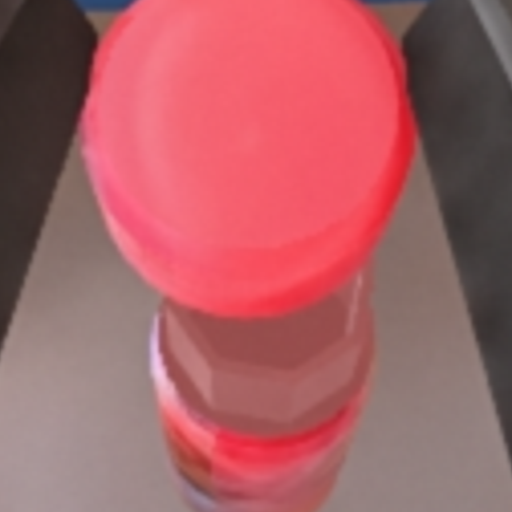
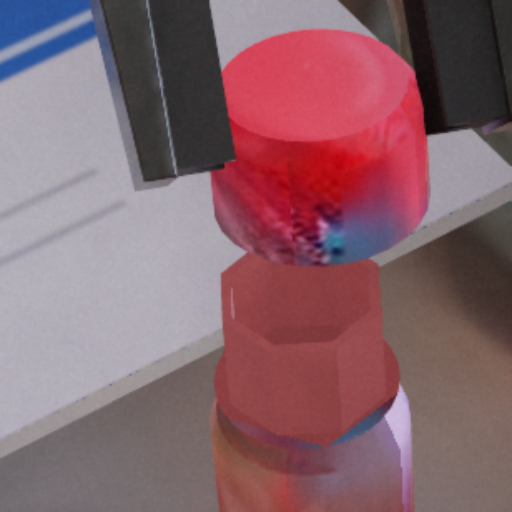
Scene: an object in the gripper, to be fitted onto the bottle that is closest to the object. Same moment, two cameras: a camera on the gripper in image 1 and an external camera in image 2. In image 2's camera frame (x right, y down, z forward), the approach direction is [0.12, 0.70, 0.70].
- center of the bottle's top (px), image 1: [270, 281]
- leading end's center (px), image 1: [246, 171]
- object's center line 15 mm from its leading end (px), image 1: [247, 120]
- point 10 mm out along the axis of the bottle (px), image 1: [274, 249]
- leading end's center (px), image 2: [321, 200]
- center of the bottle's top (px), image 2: [300, 292]
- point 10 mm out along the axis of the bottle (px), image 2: [296, 242]
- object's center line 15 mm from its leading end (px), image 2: [314, 111]
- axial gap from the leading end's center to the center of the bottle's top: 21.0 mm
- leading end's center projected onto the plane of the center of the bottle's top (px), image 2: [328, 308]
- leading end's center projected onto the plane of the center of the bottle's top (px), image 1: [242, 247]

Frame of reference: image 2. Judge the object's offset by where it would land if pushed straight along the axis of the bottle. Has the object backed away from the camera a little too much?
No

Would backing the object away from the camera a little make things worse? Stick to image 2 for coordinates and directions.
No

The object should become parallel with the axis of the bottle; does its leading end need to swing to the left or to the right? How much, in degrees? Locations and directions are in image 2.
1° left

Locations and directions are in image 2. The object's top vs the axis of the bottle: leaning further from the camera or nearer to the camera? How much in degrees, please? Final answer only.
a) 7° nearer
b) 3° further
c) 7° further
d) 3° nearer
c

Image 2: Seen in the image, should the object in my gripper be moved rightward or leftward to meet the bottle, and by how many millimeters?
Leftward, 3.7 mm

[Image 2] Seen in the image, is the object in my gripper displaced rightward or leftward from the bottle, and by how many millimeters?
Rightward, 3.7 mm
